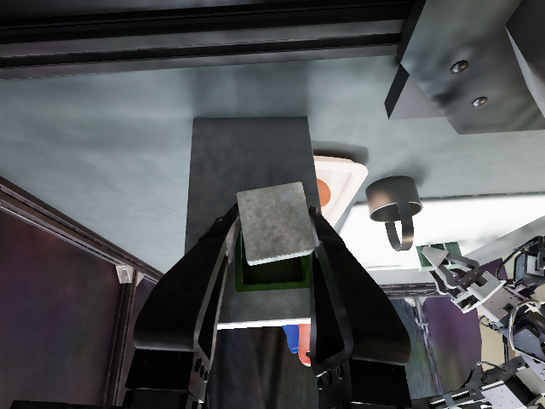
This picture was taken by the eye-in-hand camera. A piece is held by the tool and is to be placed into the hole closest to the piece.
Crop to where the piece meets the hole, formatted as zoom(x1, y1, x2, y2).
zoom(190, 110, 380, 300)
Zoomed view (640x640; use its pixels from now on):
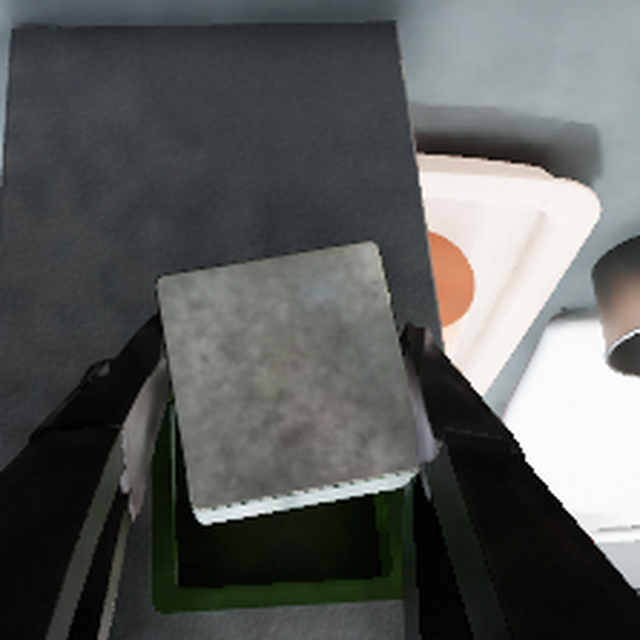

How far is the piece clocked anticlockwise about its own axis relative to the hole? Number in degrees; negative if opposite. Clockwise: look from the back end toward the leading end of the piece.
+7

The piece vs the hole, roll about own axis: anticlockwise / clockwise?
Anticlockwise

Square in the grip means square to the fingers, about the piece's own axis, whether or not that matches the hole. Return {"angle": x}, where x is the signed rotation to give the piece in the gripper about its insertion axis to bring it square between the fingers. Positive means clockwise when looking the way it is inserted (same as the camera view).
{"angle": 14}

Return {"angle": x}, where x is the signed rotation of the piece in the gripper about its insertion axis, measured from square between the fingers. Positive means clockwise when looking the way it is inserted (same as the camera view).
{"angle": -14}

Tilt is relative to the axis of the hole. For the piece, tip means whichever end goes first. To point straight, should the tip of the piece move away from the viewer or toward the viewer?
toward

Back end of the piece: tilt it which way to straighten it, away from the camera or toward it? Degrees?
Away from the camera, 9°

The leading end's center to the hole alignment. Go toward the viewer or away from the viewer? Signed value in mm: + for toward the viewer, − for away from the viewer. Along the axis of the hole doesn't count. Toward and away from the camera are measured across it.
+10.6

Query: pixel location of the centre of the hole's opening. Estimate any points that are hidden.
(277, 472)

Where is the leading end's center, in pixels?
(282, 398)

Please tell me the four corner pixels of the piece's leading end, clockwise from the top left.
(162, 313), (362, 279), (408, 486), (197, 526)

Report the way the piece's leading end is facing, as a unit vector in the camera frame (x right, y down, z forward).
[-0.03, 0.28, 0.96]

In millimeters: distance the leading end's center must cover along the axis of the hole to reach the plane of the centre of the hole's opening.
9.1 mm

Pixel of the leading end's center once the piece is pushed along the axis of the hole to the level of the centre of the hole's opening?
(280, 416)
